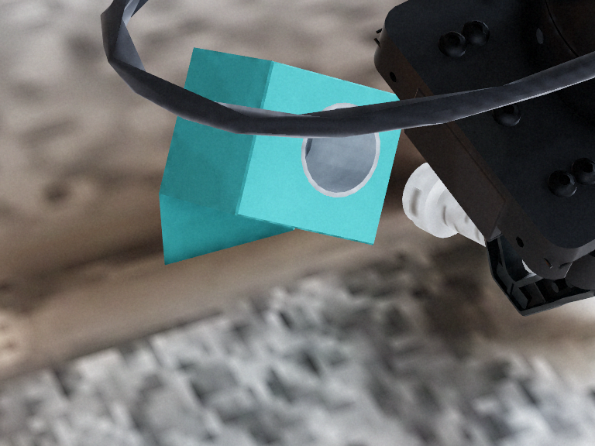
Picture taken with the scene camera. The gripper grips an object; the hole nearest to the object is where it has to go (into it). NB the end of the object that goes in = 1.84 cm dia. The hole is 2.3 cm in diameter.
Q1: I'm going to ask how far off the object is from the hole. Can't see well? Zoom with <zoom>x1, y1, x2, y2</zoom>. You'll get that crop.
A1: <zoom>250, 40, 480, 270</zoom>
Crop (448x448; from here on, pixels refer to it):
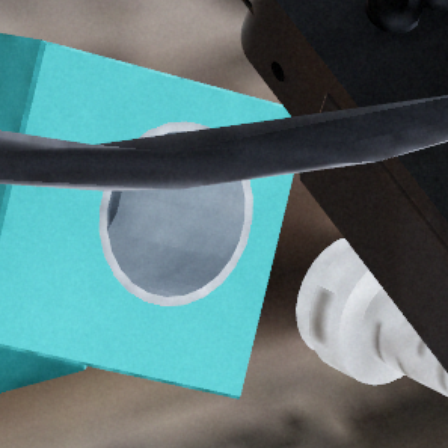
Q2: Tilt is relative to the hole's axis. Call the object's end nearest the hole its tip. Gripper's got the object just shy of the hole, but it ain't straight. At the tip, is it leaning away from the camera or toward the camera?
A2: Toward
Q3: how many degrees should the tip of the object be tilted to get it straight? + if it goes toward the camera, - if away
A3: -8.2°
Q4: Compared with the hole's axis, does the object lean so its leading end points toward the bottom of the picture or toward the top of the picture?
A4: up
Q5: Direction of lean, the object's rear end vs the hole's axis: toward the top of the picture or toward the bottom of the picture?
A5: down
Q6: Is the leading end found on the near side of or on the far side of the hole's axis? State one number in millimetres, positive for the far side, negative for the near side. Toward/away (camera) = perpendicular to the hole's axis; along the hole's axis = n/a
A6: 5.7
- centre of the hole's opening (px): [176, 214]
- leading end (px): [342, 293]
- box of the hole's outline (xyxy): [107, 130, 245, 297]
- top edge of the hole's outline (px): [195, 132]
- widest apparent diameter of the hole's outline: 168 px
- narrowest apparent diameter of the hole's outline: 136 px
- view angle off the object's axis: 46.6°
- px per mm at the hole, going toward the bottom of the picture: 7.2
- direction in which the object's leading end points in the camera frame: [-0.61, -0.34, 0.72]
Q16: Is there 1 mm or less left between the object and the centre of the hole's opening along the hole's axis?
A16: no
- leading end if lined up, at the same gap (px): [318, 245]
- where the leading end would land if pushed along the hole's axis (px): [200, 260]
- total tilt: 12.8°
